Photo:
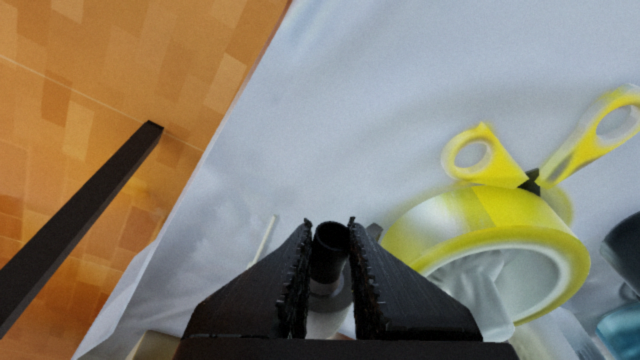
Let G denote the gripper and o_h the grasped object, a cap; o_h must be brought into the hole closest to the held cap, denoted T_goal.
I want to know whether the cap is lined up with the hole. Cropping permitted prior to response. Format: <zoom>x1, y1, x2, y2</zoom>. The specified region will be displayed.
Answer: <zoom>260, 190, 370, 300</zoom>
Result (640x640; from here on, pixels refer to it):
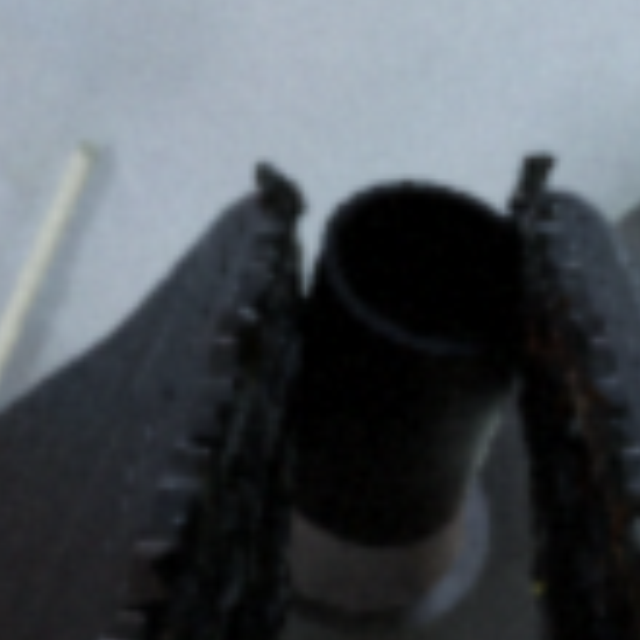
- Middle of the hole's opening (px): (353, 504)
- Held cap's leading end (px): (365, 464)
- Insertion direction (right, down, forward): [-0.19, 0.78, 0.59]
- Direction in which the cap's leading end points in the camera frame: [-0.21, 0.79, 0.57]
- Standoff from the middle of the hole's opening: 0.34 cm
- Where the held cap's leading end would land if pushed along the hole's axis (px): (357, 488)
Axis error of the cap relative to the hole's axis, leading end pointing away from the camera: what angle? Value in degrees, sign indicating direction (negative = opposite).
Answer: -2
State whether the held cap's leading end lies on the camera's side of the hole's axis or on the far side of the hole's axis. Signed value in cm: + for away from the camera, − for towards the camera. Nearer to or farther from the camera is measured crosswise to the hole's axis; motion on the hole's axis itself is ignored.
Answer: +0.17
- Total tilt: 2 degrees
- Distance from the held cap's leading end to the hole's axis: 0.17 cm
